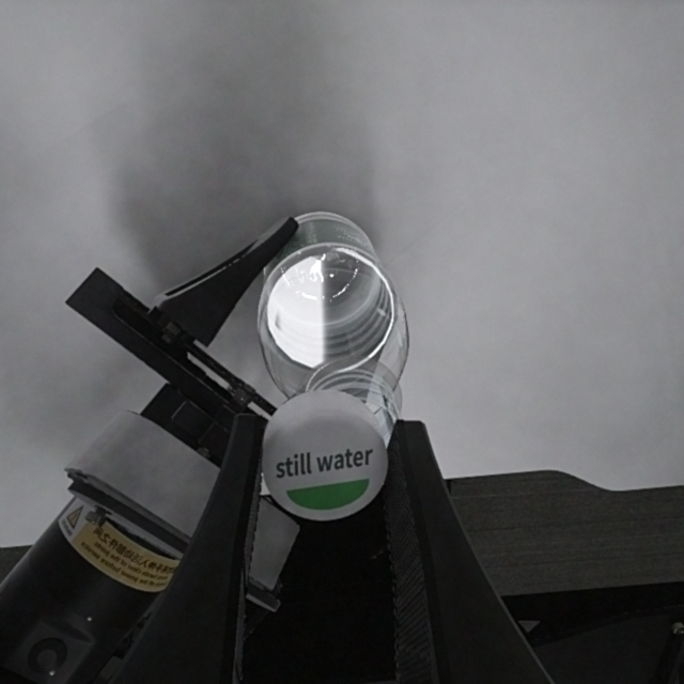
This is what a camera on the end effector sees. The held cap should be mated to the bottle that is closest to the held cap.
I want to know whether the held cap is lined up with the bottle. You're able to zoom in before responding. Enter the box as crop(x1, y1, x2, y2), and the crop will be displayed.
crop(210, 320, 500, 610)
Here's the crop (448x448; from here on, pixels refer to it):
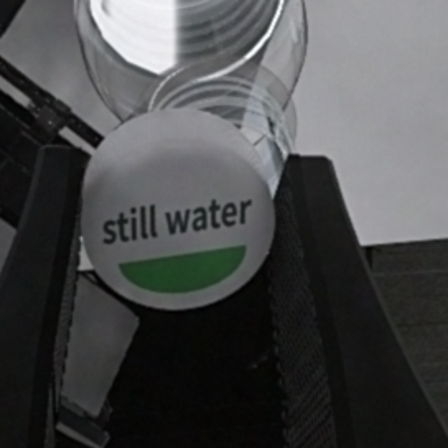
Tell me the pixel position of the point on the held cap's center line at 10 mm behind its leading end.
(178, 223)
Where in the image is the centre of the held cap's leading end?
(175, 191)
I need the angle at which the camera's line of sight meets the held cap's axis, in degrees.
30
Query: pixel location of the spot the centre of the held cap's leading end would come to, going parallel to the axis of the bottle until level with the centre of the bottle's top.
(175, 185)
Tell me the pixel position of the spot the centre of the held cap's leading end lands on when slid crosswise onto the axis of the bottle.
(225, 188)
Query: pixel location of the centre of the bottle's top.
(224, 181)
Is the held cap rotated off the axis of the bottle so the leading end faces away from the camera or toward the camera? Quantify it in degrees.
5° away
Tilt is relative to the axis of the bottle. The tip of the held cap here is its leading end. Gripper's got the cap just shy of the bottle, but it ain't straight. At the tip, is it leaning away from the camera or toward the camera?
Away
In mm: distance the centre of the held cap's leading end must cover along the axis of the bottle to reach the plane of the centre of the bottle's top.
2.0 mm
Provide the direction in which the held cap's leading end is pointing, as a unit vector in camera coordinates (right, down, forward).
[-0.08, -0.32, 0.94]
